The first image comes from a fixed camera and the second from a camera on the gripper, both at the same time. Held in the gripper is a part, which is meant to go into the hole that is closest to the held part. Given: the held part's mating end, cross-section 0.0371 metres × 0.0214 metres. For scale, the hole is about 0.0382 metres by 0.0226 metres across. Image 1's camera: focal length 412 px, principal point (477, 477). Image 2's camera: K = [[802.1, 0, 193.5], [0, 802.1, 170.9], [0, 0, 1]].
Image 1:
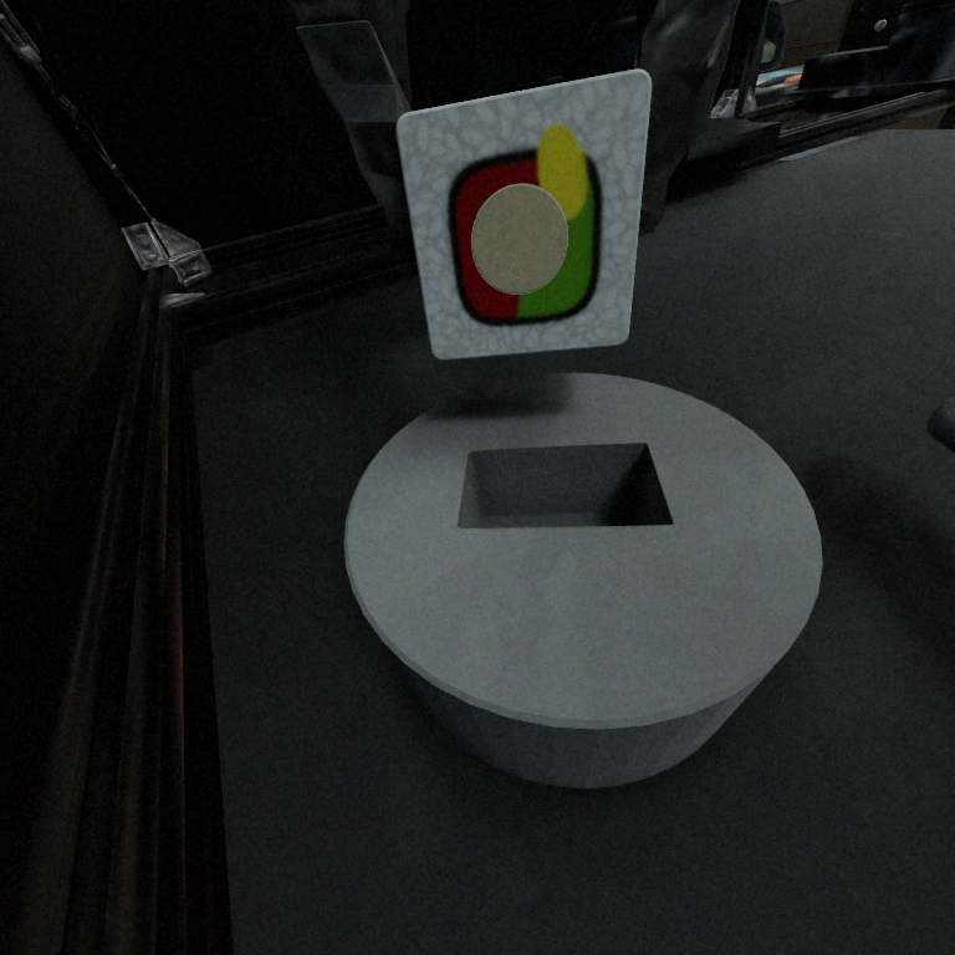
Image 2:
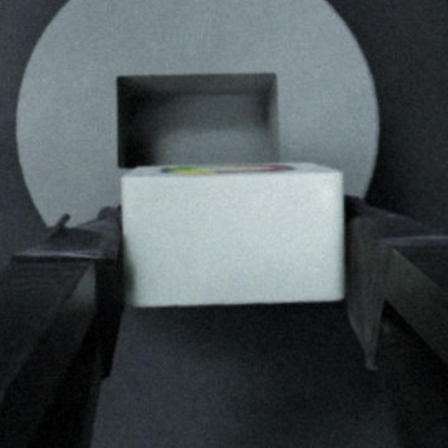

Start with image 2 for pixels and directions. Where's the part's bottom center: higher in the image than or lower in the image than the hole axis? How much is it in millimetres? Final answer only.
23.6 mm lower
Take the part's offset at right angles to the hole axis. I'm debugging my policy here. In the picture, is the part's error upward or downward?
Downward
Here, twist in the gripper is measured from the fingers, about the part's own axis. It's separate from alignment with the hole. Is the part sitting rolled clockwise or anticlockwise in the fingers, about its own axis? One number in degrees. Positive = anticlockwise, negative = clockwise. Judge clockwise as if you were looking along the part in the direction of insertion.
1
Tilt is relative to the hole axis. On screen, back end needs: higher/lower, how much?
Higher, 11°
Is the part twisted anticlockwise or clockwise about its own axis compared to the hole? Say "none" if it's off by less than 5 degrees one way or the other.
none
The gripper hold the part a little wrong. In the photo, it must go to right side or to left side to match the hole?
Left side
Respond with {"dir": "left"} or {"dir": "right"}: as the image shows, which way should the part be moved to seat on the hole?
{"dir": "left"}
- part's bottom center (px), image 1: (527, 340)
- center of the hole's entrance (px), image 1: (557, 482)
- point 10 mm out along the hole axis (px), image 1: (557, 443)
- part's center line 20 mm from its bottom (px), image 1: (521, 230)
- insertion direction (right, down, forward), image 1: [0.13, 0.72, 0.68]
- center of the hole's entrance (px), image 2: (197, 120)
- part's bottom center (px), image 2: (225, 213)
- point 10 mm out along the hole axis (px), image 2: (198, 111)
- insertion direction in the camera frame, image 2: [-0.01, 0.13, 0.99]
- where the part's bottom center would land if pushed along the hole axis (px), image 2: (222, 220)
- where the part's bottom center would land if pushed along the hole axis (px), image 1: (531, 414)
